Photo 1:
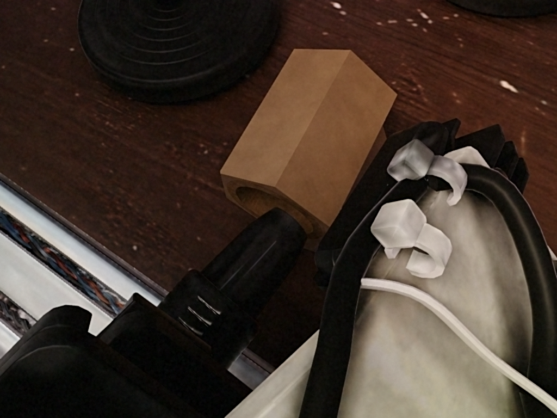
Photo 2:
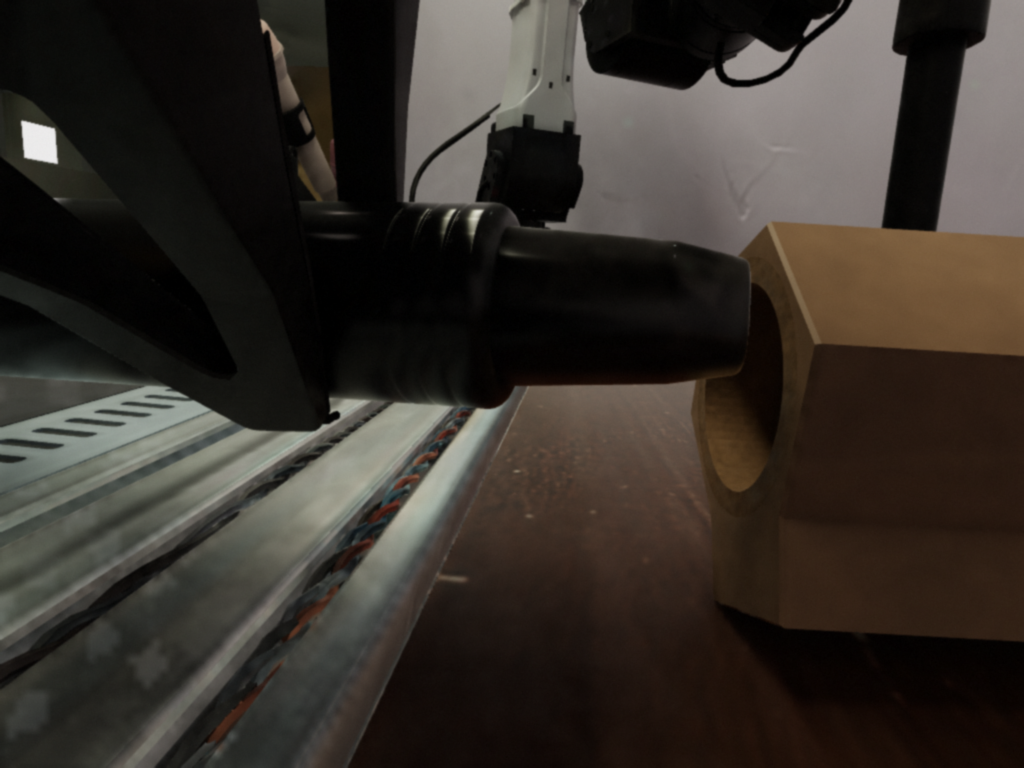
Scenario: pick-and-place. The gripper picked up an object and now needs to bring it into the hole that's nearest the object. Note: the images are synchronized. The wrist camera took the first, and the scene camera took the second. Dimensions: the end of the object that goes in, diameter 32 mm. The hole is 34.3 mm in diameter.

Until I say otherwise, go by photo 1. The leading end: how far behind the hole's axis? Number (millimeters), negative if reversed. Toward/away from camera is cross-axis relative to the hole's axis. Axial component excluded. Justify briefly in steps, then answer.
Photo 1: leading end at (292, 221), hole at (273, 211)
Photo 2: leading end at (744, 317), hole at (737, 386)
Let g be the gap along the axis, d the offset away from photo 1's camera, and s the offset to the right in photo 1
s ≈ 7.9 mm
In photo 1 it looks 0.1 mm out along the axis: 0.96 g + 0.29 d - 0.01 s = 0.1
In photo 2 it looks -10.0 mm across the axis (down is positive): 0.92 d + 0.4 s = -10.0
Solving: g = 4.5 mm, d = -14.3 mm
Answer: -14.3
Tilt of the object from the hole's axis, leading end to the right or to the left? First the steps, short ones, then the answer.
Leading end at (292, 221)
30 mm back along its center line: (237, 285)
If it were straight, that would be at (252, 296)
The difference has a component of 18.5 px to the left
At about 2.9 px/mm, that's 18.5 / 2.9 = 6.4 mm
Its back end leans asin(6.4 / 30) = 12° that way, so its leading end points to the right
Answer: Right
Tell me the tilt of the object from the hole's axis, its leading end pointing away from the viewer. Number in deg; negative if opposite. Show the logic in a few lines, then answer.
If it were straight, the object would be seen about 73° from end-on
It's seen about 79° from end-on
Its back end leans 79 - 73 = 6° away from the viewer, so its leading end points toward the viewer
Answer: -6
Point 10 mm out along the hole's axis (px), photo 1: (261, 232)
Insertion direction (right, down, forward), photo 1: [0.46, -0.84, 0.30]
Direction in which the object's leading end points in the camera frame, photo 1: [0.64, -0.74, 0.20]
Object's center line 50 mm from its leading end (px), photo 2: (419, 304)
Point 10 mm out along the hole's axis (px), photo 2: (677, 383)
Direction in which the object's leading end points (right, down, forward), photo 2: [0.97, 0.06, -0.22]
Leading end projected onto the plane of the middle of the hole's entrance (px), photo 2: (775, 319)
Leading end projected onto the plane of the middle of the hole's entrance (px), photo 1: (297, 211)
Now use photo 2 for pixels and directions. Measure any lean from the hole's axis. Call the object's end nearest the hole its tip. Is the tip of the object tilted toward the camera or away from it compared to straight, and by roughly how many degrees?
Toward the camera, 13°
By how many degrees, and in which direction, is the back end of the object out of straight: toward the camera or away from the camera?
13°, away from the camera
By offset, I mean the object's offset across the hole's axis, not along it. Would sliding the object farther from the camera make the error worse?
No
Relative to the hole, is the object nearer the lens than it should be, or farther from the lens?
Nearer
